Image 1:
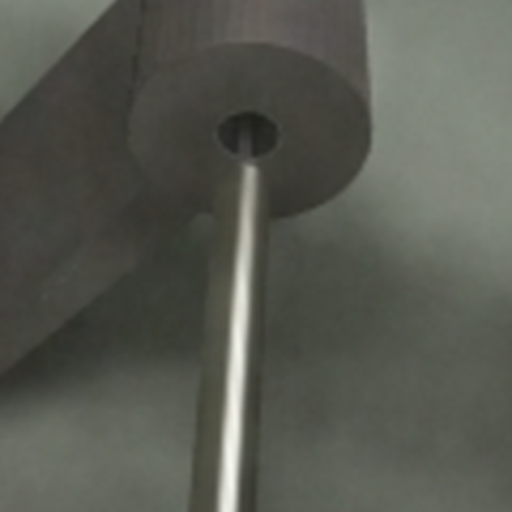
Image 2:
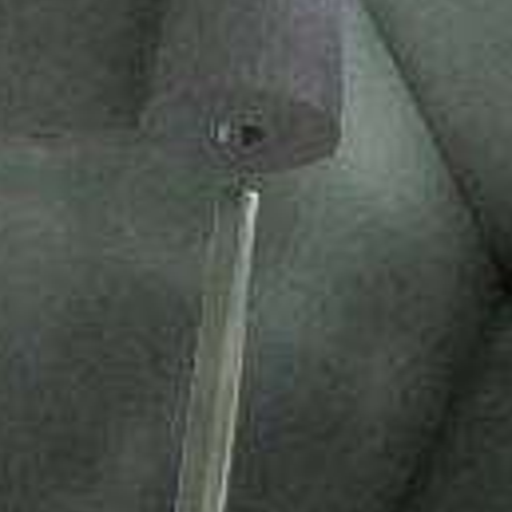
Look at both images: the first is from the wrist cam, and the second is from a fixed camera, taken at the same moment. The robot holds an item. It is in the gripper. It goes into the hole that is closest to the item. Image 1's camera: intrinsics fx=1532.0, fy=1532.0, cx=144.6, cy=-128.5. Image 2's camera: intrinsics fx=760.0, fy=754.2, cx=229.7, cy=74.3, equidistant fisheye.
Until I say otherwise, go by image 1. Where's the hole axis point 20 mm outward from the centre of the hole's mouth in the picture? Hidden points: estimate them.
(243, 310)
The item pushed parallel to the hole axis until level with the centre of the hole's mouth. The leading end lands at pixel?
(246, 118)
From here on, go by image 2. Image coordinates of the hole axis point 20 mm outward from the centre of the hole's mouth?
(220, 316)
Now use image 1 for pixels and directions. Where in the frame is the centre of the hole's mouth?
(248, 135)
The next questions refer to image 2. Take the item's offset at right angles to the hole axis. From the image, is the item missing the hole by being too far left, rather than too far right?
No
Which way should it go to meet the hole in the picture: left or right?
Left
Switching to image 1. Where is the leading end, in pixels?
(244, 175)
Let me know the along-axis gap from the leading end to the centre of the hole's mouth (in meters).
0.0070
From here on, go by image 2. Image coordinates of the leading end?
(241, 190)
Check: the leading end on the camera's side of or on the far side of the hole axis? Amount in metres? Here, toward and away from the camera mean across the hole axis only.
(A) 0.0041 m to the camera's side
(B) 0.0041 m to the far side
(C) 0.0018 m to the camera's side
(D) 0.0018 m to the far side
C
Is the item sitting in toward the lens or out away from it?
in
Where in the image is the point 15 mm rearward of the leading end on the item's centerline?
(224, 334)
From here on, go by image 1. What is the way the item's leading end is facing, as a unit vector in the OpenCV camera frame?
[0.10, -0.57, 0.82]
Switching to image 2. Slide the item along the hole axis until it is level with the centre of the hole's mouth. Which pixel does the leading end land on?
(247, 128)
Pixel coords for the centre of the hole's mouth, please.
(239, 134)
